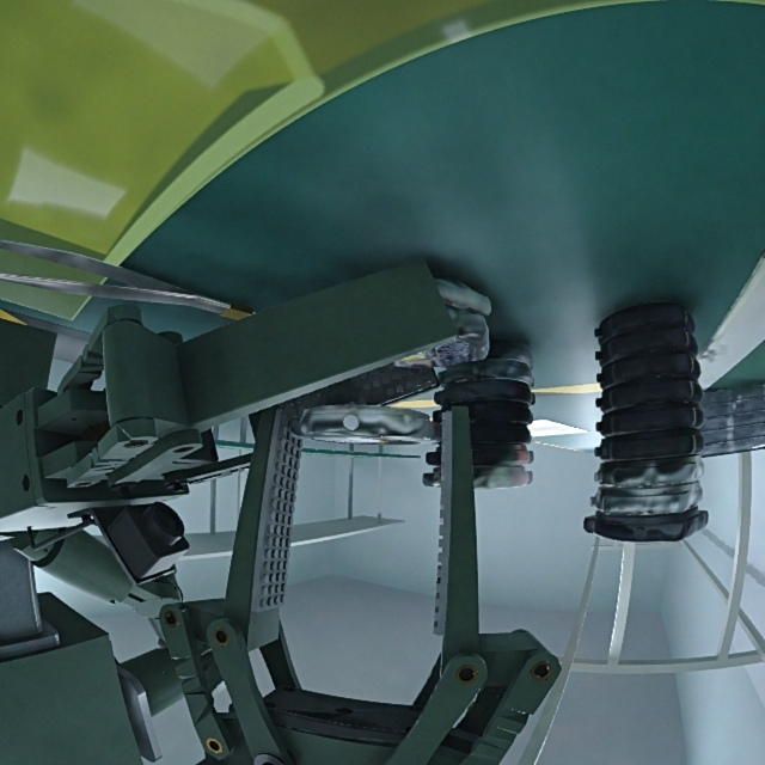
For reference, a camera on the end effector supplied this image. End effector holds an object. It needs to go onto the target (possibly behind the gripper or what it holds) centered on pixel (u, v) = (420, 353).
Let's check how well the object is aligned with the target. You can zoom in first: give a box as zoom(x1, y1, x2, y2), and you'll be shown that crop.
zoom(200, 160, 630, 590)
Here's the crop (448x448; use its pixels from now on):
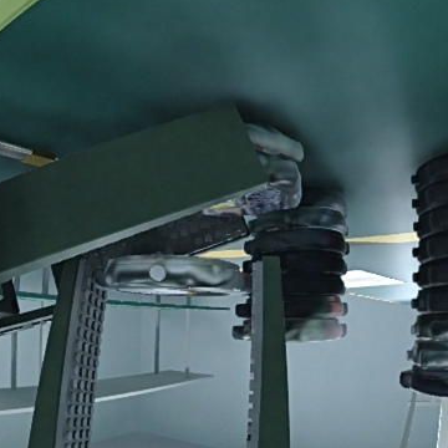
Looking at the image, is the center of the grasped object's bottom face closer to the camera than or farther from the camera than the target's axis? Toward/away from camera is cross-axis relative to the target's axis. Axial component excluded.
farther
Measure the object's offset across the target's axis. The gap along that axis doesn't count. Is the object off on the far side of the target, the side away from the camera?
Yes
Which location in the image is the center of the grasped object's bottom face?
(173, 264)
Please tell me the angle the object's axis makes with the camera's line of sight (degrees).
83 degrees
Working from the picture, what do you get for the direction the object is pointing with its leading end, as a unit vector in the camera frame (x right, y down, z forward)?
[0.03, -0.98, 0.21]
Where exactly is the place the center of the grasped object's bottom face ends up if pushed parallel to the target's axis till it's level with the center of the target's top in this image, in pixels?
(175, 204)
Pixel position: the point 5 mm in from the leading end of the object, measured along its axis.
(173, 279)
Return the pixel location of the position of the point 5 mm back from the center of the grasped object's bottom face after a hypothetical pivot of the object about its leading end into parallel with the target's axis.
(173, 279)
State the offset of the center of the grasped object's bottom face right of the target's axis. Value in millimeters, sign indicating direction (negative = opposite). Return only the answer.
-17.9
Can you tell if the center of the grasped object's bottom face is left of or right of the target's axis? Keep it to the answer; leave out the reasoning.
left
